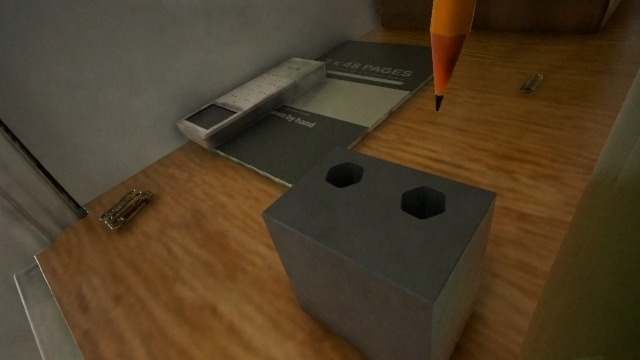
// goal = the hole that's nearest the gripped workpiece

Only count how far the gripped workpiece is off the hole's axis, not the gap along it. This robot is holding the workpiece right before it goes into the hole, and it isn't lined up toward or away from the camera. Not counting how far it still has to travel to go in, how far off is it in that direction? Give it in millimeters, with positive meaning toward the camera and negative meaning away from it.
+2.0 mm
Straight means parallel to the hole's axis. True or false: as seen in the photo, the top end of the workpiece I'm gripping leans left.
False
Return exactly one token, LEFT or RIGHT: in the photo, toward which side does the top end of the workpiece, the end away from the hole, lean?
RIGHT
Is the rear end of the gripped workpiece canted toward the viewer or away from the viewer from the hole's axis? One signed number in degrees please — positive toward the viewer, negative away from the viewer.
1
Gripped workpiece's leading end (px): (437, 110)
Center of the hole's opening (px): (423, 201)
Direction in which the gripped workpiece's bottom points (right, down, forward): [0.10, 0.75, 0.66]
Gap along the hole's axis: 29.4 mm
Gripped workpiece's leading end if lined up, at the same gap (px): (423, 106)
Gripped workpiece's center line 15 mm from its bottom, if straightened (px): (439, 39)
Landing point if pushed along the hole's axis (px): (433, 207)
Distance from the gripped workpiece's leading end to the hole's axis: 3.4 mm
